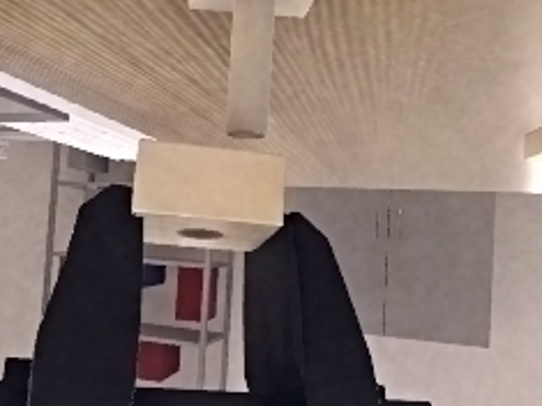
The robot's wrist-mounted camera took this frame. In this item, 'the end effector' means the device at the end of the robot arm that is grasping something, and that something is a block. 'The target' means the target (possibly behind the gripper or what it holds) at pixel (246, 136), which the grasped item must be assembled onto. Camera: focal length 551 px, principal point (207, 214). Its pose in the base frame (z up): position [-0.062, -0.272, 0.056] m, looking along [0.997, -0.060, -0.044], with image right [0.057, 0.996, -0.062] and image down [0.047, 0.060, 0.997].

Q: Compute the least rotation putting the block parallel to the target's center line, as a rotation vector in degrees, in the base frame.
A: [1, 12, 0]
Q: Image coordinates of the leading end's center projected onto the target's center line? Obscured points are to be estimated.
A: (244, 170)
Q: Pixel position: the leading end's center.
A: (204, 168)
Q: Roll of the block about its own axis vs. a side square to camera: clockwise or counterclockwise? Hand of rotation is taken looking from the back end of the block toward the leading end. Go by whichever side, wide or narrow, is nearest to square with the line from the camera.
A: Clockwise
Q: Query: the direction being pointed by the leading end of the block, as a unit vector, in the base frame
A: [0.21, -0.01, -0.98]
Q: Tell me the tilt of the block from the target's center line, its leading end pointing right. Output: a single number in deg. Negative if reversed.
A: 0
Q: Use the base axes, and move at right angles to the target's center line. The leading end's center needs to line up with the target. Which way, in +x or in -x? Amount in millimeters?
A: Unclear from this view: somewhere between 4 mm -x and 8 mm +x. A closer look or another angle would help.
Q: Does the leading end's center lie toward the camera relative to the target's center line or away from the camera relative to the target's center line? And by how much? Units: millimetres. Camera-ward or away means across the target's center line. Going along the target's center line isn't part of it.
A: Hard to tell from this view: somewhere between 4 mm toward and 7 mm away. I'd look again from closer, or from another side.
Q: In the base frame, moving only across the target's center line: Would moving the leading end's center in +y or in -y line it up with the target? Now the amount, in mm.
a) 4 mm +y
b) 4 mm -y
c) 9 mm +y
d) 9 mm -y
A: c
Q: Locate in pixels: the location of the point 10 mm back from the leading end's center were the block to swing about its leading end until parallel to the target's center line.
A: (201, 213)
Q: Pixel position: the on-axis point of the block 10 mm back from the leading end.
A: (201, 212)
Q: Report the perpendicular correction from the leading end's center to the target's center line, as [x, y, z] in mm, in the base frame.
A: [-1.5, 9.0, 0.0]
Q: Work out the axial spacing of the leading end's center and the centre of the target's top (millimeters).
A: 8 mm
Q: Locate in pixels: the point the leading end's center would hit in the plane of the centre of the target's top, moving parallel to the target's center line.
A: (206, 135)
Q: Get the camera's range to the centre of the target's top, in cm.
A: 12.3 cm
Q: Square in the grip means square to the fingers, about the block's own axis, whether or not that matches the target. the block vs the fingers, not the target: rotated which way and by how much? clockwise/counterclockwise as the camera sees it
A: counterclockwise, 10°
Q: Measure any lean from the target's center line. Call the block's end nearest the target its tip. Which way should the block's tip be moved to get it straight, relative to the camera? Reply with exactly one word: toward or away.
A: toward
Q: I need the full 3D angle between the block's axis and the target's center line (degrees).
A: 12 degrees
